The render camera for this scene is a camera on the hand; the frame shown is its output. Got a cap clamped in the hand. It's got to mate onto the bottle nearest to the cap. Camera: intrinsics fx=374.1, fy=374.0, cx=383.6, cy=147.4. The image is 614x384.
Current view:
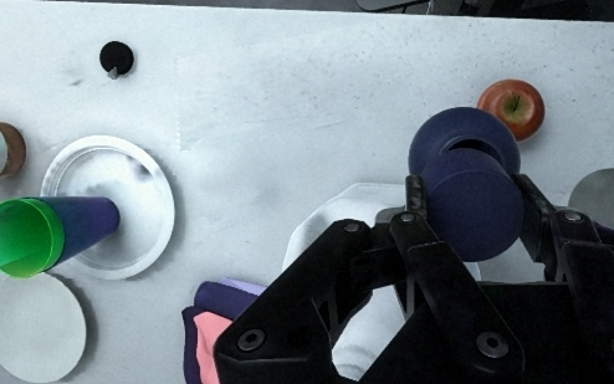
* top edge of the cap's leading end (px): [464, 147]
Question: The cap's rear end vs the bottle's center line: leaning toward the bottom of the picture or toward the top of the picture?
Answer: down
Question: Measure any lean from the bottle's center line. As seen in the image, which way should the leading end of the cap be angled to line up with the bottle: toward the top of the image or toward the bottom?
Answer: bottom
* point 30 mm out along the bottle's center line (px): [478, 176]
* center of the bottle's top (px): [471, 169]
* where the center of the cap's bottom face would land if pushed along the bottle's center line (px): [457, 183]
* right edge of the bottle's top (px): [506, 170]
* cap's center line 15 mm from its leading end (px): [467, 204]
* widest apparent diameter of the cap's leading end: 91 px
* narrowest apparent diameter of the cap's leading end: 82 px
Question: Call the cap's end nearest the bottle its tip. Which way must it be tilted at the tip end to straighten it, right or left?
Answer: right
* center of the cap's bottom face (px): [461, 190]
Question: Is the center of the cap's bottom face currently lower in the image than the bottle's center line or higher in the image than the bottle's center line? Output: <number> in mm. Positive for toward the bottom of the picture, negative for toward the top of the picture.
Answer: 7
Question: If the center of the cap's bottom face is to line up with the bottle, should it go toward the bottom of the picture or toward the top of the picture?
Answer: up
